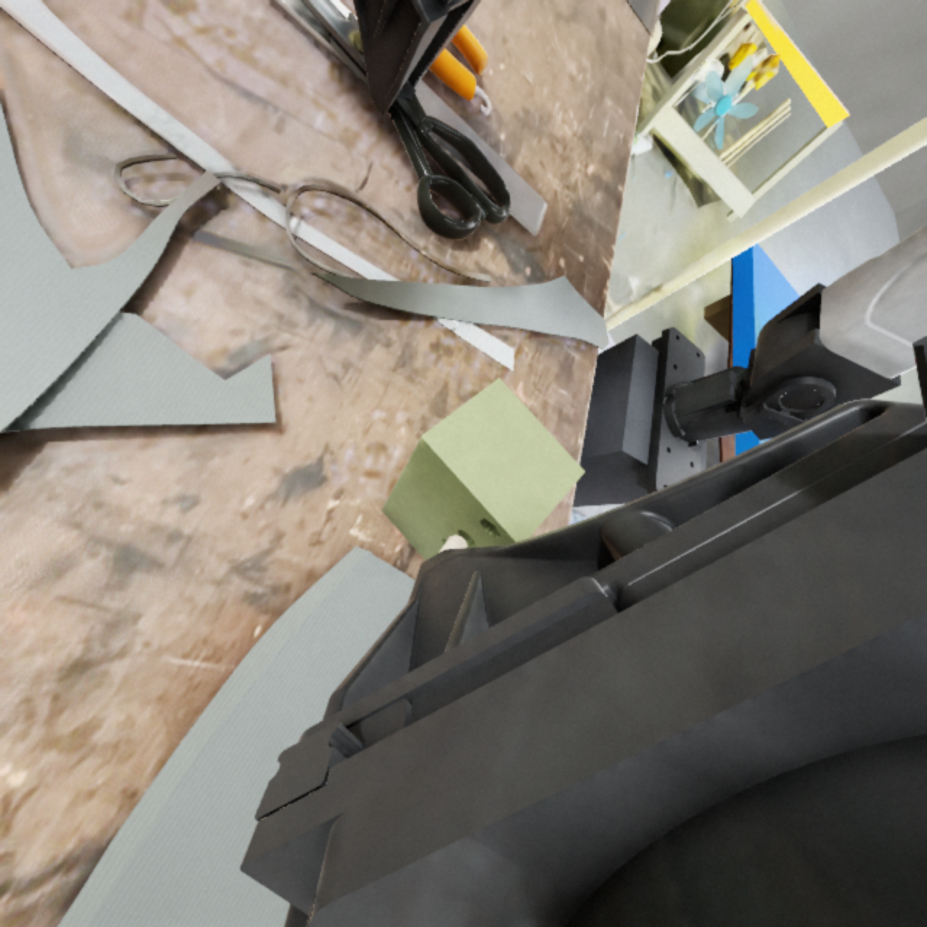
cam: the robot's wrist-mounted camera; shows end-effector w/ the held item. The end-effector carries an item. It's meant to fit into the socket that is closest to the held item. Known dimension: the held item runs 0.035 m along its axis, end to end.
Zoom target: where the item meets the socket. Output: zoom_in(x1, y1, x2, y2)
zoom_in(390, 450, 540, 600)
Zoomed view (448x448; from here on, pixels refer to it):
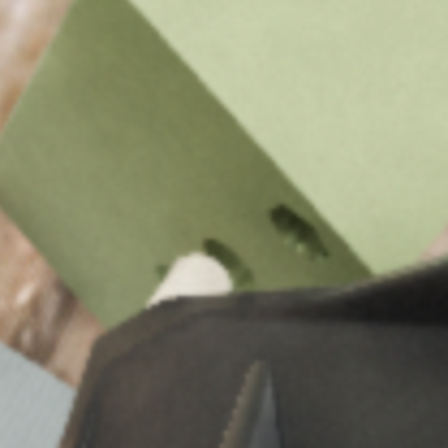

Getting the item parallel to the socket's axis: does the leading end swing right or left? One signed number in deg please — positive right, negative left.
9.3

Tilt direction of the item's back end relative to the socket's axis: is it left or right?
right

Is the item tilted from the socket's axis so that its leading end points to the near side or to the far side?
far side

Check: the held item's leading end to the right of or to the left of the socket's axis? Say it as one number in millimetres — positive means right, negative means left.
-1.5

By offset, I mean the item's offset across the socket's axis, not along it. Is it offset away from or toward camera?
Away

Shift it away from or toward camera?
Toward
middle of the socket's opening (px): [229, 264]
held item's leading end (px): [208, 270]
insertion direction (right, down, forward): [0.67, -0.58, 0.47]
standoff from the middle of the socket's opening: 1.4 mm
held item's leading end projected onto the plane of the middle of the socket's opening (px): [214, 263]
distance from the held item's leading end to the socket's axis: 4.1 mm
